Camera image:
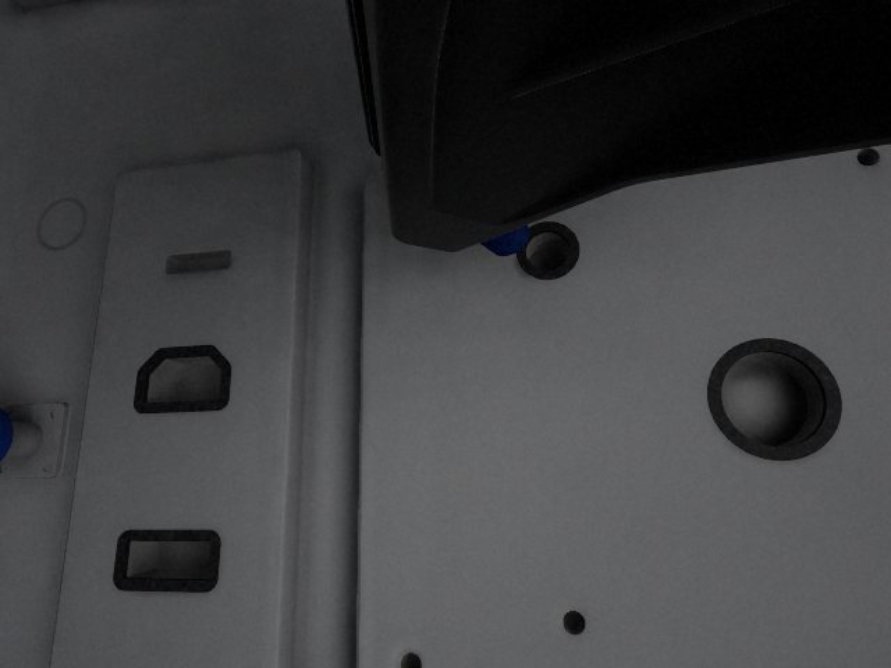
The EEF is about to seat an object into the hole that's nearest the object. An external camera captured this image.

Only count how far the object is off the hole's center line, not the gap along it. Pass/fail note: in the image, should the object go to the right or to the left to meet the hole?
To the right
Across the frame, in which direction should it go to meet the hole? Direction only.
right
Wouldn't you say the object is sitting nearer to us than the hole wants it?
Yes
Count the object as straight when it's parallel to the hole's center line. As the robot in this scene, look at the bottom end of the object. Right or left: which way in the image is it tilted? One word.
right
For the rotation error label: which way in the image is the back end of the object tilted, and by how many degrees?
Left, 16°
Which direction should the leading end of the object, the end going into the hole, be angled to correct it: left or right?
left
